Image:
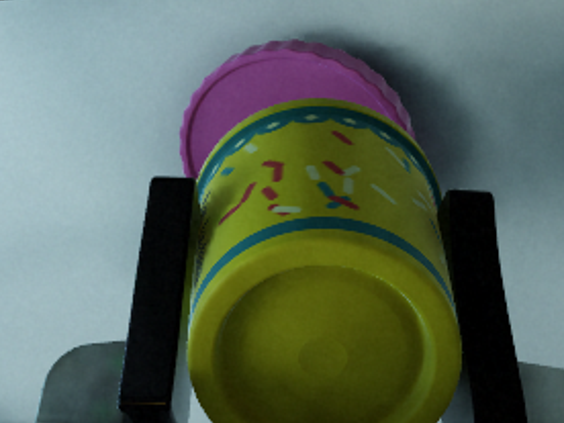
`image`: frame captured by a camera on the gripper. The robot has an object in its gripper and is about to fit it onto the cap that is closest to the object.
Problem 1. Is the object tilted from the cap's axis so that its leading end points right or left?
Left

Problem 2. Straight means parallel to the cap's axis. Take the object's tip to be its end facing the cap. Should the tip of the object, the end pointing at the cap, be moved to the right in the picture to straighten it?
Yes

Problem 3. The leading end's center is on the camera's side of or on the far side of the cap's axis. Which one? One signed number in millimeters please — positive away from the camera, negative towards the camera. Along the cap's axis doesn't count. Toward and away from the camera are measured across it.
-5

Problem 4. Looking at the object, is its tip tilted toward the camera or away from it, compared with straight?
away

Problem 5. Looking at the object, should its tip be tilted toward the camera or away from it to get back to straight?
toward
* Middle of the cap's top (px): [292, 159]
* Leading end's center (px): [315, 213]
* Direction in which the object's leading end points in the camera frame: [0.05, -0.28, 0.96]
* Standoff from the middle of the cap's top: 22 mm
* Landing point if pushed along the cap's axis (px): [337, 157]
